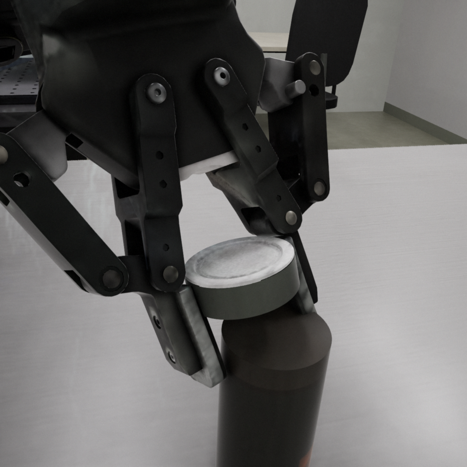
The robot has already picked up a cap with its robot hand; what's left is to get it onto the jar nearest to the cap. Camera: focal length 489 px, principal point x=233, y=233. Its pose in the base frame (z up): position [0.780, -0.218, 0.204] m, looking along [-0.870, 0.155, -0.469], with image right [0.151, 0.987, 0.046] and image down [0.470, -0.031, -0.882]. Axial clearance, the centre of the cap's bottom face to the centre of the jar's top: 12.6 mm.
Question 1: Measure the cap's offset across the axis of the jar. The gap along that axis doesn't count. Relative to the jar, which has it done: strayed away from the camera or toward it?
away
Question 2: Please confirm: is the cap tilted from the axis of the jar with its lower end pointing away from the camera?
No
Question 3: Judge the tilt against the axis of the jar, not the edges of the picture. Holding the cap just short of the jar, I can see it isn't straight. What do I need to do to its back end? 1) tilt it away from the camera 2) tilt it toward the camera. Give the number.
2
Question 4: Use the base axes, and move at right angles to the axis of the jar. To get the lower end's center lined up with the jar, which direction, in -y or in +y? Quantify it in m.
+y, 0.0110 m
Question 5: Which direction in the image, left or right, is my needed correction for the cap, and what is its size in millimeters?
Right, 12.8 mm
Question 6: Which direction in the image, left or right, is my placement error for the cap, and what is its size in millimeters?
Left, 12.8 mm
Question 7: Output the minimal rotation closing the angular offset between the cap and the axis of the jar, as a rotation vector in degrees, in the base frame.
[-12, 10, 0]
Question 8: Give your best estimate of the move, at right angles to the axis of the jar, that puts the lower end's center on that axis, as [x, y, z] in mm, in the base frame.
[8.7, 11.0, 0.0]
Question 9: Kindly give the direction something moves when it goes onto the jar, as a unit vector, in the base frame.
[0.00, 0.00, -1.00]
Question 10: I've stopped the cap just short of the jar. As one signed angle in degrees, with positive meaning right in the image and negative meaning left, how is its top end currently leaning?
-14.4°
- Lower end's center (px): x=244, y=290
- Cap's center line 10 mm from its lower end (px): x=239, y=265
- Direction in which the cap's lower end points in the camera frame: [0.19, 0.92, 0.34]
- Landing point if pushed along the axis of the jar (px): x=242, y=317
